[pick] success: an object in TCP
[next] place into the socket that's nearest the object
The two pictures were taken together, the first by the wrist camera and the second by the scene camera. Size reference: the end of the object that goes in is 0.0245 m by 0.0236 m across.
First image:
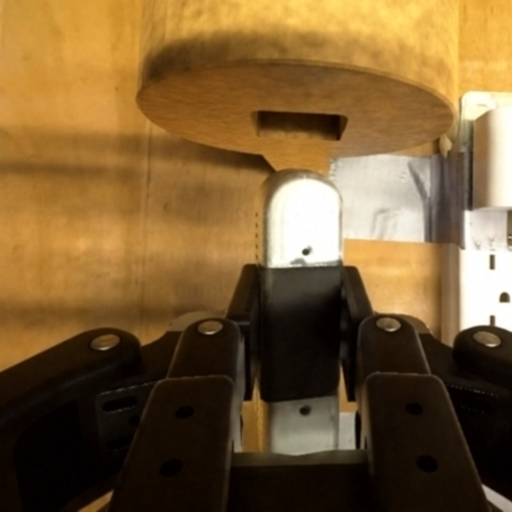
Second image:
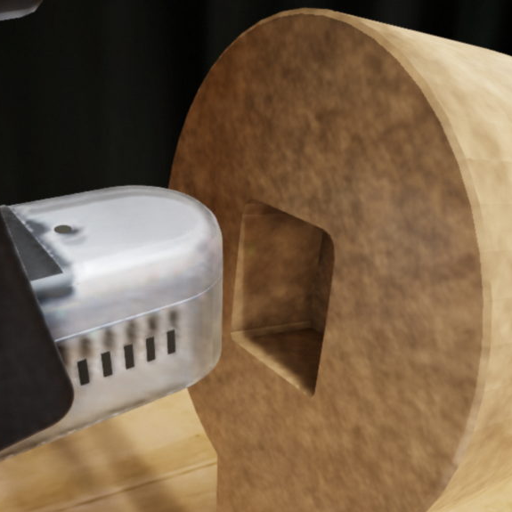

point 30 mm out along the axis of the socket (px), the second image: [110, 311]
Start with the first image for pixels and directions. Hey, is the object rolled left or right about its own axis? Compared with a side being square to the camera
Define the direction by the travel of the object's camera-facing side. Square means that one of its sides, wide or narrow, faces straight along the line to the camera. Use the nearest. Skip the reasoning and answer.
right
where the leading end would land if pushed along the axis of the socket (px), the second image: [281, 265]
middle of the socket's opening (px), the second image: [277, 293]
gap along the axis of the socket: 13.7 mm
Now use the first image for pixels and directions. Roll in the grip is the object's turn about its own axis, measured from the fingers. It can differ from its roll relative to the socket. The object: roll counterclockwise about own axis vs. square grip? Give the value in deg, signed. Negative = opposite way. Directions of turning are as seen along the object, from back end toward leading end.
-10
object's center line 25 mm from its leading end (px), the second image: [53, 315]
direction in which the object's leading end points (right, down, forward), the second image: [0.75, -0.31, 0.58]
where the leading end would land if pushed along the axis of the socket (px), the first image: [299, 122]
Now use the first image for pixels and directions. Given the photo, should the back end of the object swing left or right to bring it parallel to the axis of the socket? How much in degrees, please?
left, 2 degrees
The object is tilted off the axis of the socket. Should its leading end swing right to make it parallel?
yes
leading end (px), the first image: [297, 168]
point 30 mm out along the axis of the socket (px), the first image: [295, 225]
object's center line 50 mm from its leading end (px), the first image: [296, 334]
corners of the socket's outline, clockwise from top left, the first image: [247, 109], [351, 115], [339, 141], [257, 137]
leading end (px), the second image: [211, 270]
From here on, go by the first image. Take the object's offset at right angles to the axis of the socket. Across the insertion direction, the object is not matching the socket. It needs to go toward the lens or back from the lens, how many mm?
Back from the lens, 5.3 mm.
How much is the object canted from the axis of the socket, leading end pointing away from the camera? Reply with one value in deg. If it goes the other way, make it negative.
-11
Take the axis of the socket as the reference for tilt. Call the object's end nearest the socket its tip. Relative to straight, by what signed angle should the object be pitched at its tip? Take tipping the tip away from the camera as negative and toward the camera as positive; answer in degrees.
-11°
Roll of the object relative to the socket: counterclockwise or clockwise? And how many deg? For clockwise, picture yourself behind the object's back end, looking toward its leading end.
clockwise, 10 degrees
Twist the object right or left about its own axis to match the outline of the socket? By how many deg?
left, 10 degrees
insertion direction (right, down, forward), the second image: [0.76, -0.14, 0.64]
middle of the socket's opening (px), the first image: [299, 127]
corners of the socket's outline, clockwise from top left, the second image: [243, 193], [339, 236], [313, 400], [229, 337]
